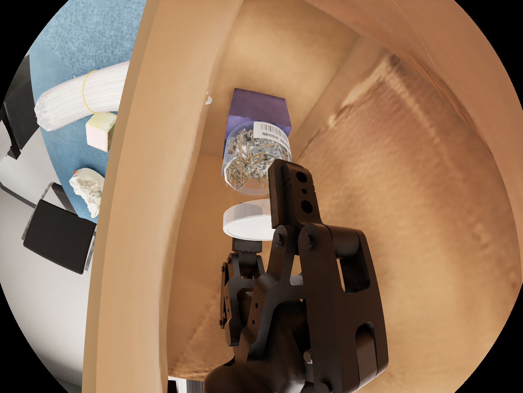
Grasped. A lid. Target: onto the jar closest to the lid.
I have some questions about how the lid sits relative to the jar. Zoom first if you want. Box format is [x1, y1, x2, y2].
[190, 120, 360, 290]
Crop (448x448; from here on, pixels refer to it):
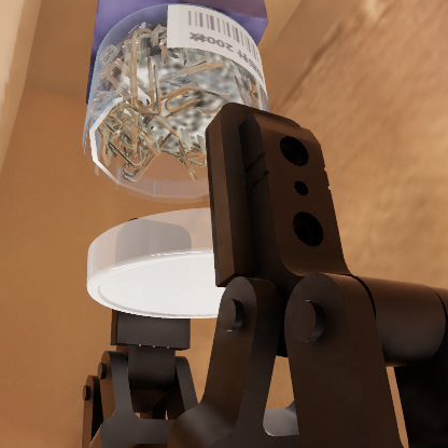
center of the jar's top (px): (178, 148)
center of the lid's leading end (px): (206, 257)
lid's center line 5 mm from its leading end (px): (207, 277)
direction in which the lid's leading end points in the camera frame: [-0.04, -0.90, 0.43]
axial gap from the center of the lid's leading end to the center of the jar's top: 34.8 mm
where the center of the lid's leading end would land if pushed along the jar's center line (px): (202, 147)
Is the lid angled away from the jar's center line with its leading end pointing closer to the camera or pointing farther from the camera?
closer
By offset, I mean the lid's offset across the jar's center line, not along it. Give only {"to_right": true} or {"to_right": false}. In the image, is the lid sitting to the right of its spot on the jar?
{"to_right": true}
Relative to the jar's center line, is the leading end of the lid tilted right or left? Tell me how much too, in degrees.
left, 1°
